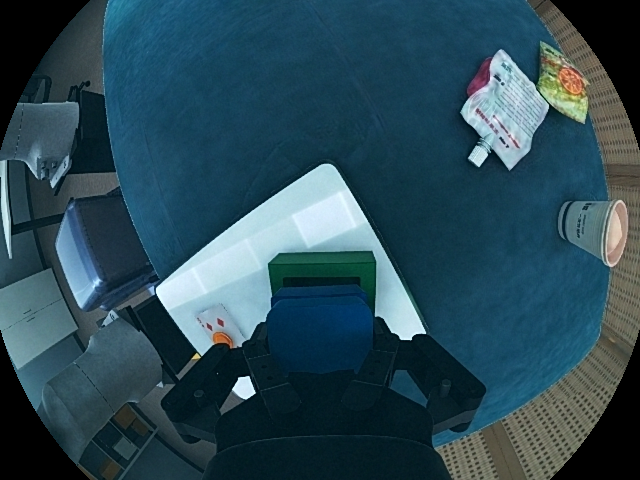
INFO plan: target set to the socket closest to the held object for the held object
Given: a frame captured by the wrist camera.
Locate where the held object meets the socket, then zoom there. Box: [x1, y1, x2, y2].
[240, 250, 430, 440]
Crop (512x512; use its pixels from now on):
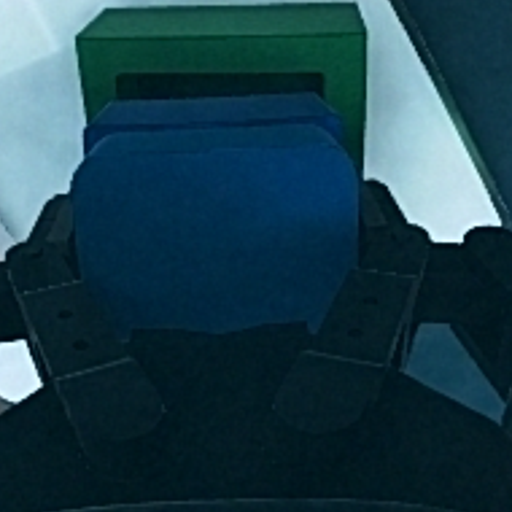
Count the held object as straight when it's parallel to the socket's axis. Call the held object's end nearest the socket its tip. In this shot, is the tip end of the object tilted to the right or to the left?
It's tilted to the left.
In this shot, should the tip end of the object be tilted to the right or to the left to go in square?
It should be tilted to the right.
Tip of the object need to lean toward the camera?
Yes
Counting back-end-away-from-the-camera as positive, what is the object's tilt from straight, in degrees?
-16 degrees
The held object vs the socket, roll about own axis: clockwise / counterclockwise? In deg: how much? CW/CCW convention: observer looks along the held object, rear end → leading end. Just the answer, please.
0°
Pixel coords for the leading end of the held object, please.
(217, 196)
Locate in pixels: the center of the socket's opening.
(223, 166)
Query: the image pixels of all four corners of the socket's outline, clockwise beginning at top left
(114, 73), (325, 71), (322, 245), (136, 240)
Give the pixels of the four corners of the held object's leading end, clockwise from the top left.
(107, 100), (317, 90), (320, 280), (123, 288)
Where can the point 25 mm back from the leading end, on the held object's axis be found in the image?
(217, 226)
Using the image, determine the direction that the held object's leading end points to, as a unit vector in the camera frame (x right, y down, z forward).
[0.00, 0.03, 1.00]
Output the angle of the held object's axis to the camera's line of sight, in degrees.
19
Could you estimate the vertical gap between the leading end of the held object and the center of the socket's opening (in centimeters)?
1.8
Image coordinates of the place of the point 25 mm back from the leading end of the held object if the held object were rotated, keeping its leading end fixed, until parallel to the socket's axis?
(206, 246)
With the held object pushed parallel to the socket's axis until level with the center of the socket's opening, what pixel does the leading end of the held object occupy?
(224, 166)
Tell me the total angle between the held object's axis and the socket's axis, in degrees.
16
